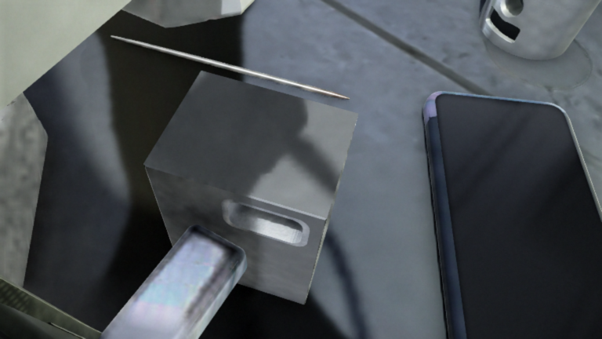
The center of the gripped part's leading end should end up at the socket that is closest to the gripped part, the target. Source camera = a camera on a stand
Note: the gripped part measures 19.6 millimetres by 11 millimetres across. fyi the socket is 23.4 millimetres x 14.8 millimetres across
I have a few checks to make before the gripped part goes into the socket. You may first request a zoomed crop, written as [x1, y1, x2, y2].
[120, 129, 330, 339]
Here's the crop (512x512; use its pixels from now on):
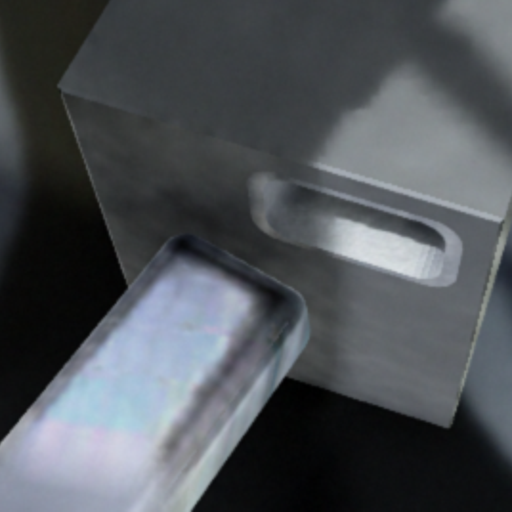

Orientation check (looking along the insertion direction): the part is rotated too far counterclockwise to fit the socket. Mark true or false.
True

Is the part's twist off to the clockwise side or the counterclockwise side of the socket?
counterclockwise

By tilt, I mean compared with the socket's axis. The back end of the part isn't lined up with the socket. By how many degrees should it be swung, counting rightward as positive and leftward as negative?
+13°

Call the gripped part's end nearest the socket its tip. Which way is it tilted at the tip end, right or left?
right

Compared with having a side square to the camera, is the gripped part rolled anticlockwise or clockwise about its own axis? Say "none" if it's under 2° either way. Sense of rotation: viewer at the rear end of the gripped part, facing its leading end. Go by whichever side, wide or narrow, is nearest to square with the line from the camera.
anticlockwise

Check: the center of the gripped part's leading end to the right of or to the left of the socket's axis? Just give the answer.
left

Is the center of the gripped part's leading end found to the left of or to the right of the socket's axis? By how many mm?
left, 9.5 mm

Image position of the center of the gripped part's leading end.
(250, 275)

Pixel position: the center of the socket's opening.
(353, 231)

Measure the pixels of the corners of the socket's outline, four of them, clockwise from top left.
(261, 173), (448, 230), (439, 285), (267, 232)

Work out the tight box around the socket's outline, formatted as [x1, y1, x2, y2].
[261, 173, 448, 285]

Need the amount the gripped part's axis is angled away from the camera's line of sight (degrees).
72°

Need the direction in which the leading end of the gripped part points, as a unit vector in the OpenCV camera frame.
[0.50, -0.70, 0.51]

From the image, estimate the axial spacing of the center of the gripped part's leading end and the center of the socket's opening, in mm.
9.6 mm

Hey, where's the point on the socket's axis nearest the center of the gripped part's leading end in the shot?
(326, 299)

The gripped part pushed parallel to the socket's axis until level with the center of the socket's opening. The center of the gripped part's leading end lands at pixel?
(279, 208)
